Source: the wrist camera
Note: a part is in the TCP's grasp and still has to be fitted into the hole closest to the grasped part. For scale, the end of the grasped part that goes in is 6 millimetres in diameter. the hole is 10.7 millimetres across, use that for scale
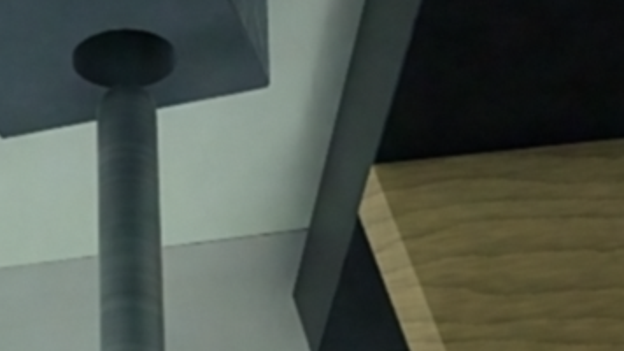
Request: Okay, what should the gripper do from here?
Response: Tilt the part's tail end 8 deg away from the camera, pivoting on its leading end. Then slide it straight in.
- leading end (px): (126, 90)
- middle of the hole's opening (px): (124, 60)
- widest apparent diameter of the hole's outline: 106 px
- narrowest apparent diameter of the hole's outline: 59 px
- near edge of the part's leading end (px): (126, 73)
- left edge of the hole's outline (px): (71, 60)
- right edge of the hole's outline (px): (178, 59)
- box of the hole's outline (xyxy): [71, 29, 177, 88]
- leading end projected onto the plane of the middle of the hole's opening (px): (126, 62)
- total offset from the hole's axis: 0 mm
